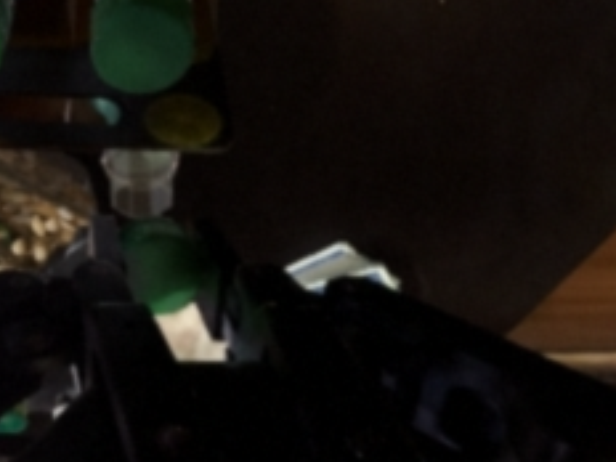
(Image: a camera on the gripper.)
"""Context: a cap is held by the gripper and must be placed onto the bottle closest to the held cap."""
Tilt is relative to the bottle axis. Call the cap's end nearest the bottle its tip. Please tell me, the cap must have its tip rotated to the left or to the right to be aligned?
To the right.
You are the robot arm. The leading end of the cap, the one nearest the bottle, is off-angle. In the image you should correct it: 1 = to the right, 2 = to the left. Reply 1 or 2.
1
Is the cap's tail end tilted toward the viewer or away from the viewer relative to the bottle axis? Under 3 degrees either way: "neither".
toward
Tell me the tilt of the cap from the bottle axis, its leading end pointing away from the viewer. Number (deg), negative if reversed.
34
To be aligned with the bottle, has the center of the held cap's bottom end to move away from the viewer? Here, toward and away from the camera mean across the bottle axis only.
no
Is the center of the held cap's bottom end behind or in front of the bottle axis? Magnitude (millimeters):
behind, 7 mm
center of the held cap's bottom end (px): [149, 252]
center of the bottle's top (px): [141, 199]
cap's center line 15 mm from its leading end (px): [158, 271]
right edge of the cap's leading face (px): [189, 250]
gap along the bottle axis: 16 mm
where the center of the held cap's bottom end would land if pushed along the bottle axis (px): [148, 211]
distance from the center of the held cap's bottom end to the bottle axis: 7 mm
